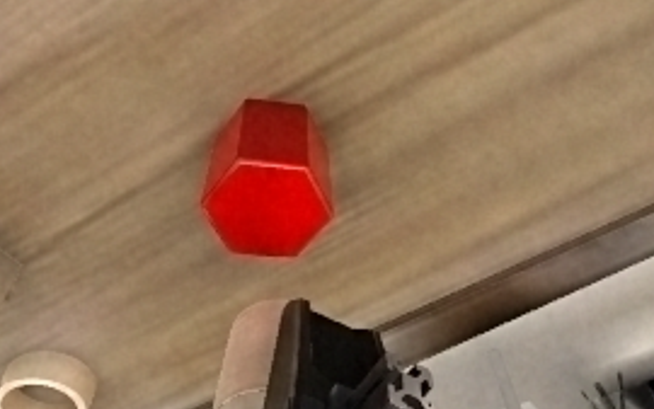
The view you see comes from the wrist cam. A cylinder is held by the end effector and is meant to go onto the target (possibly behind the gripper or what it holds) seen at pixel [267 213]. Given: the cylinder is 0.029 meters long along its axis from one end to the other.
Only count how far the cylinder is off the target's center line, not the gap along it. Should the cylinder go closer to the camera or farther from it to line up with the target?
Closer
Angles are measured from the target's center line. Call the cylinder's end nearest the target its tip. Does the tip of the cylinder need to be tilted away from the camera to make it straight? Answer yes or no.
no
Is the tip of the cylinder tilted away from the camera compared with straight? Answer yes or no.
yes
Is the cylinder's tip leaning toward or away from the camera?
It's leaning away from the camera.
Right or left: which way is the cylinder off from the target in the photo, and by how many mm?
Right, 6.2 mm
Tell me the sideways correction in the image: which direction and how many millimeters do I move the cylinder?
Left, 6.2 mm
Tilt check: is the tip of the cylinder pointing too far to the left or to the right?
right
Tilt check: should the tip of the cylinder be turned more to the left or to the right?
left
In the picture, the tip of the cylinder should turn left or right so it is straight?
left
